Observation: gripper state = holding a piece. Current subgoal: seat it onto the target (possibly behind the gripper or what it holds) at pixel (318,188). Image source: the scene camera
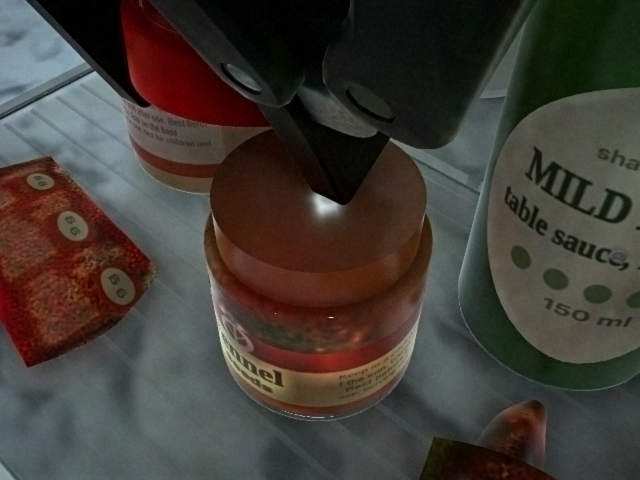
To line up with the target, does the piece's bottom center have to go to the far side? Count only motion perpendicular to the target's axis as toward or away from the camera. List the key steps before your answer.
Bottom at [254, 65], target at [318, 188]
Gap along the axis ≈ 15.0 mm
Pushed straight on, it lands at [259, 130]
Its miss has a component of 60.4 px to the far side
Scale that way ≈ 3.45 px/mm
Offset = 60.4 / 3.45 = 17.5 mm
So: no
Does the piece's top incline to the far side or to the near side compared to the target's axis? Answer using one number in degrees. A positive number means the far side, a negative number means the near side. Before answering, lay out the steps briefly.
If it were straight, the piece would be seen about 57° from end-on
It's seen about 64° from end-on
Its top leans 64 - 57 = 7° to the far side, so its bottom points to the near side
So: 7
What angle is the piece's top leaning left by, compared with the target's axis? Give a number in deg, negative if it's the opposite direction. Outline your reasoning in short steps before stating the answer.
Bottom at [254, 65]
10 mm back along its center line: [252, 12]
If it were straight, that would be at [250, 15]
The difference has a component of 1.6 px right
At about 5.8 px/mm, that's 1.6 / 5.8 = 0.3 mm
Its top leans asin(0.3 / 10) = 2° that way, so its bottom points left
So: -2
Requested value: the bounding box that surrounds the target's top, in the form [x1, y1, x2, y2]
[209, 121, 426, 273]
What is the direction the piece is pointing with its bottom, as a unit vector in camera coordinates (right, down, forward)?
[-0.02, 0.76, 0.65]
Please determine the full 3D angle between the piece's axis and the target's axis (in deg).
8
